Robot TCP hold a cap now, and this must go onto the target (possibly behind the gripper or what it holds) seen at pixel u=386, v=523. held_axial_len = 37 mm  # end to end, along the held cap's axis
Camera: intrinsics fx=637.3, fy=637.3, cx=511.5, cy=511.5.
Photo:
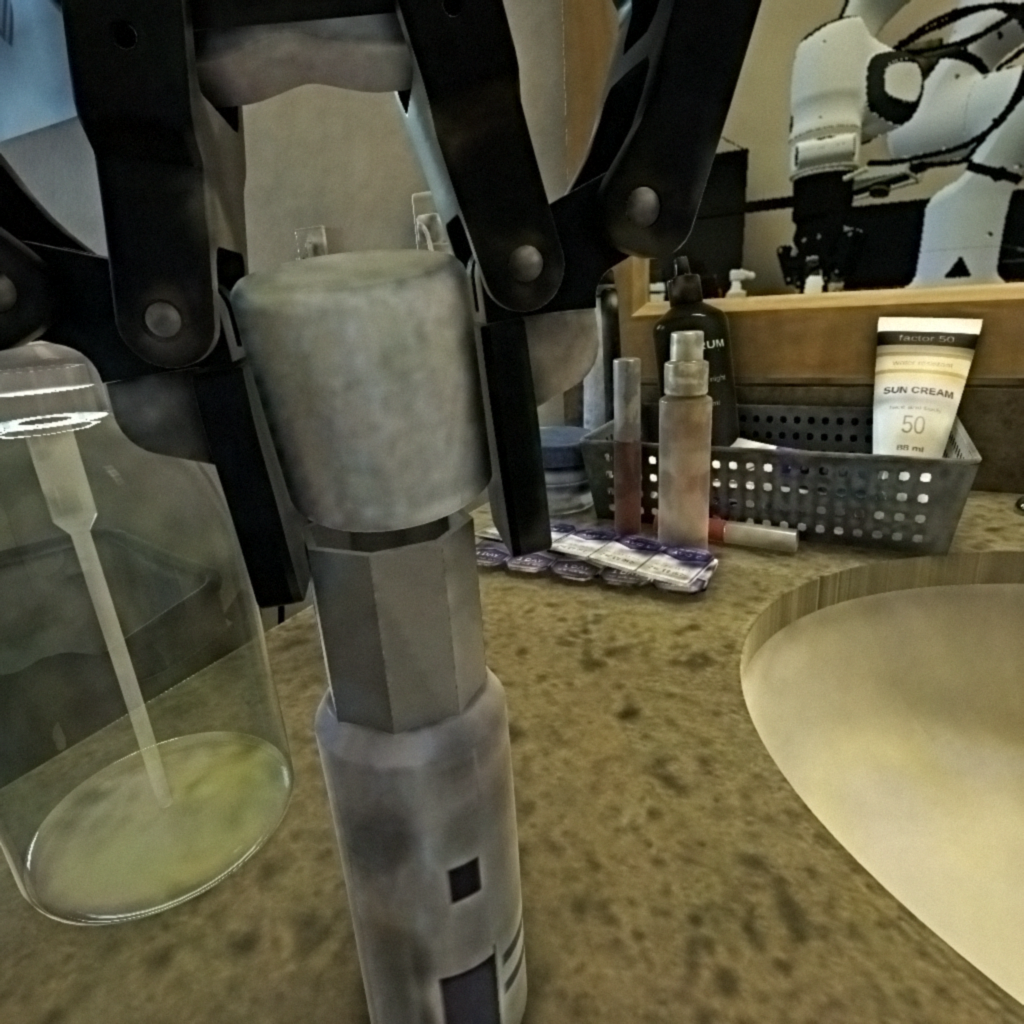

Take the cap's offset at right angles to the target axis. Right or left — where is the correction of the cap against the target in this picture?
Left
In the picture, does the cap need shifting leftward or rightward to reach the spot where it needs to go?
It needs shifting leftward.
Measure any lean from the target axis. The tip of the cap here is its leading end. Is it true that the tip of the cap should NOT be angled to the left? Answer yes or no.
no
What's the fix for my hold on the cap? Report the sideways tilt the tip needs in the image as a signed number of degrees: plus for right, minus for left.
-4°
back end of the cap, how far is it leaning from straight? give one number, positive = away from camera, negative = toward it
-12°
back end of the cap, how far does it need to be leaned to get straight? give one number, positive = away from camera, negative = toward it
+12°
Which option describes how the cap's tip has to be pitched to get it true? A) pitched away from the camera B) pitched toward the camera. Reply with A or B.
B
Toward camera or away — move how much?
3.1 mm toward the camera.
